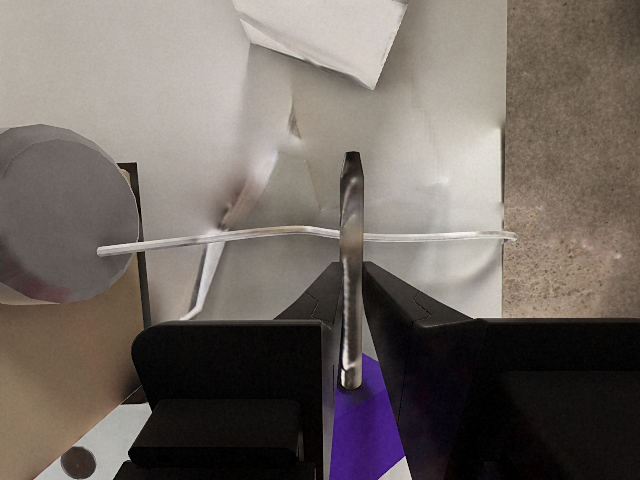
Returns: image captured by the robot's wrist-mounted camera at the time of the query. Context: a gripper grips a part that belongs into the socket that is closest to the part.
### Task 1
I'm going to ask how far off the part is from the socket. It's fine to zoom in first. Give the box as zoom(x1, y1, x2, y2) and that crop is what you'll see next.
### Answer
zoom(280, 290, 400, 410)
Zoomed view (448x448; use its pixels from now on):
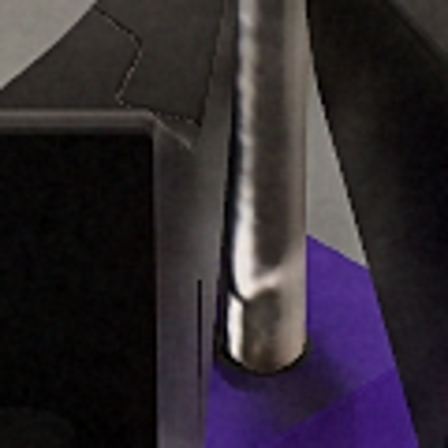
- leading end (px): (262, 355)
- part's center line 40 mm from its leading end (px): (264, 32)
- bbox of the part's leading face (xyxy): [225, 331, 299, 380]
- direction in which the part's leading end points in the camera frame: [0.01, 0.99, 0.11]
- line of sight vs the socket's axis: 57 degrees
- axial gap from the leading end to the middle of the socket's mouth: 2.4 mm
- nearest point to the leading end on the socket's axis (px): (259, 323)

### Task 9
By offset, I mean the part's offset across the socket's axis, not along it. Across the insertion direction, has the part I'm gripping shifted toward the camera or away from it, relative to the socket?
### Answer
It has shifted toward the camera.
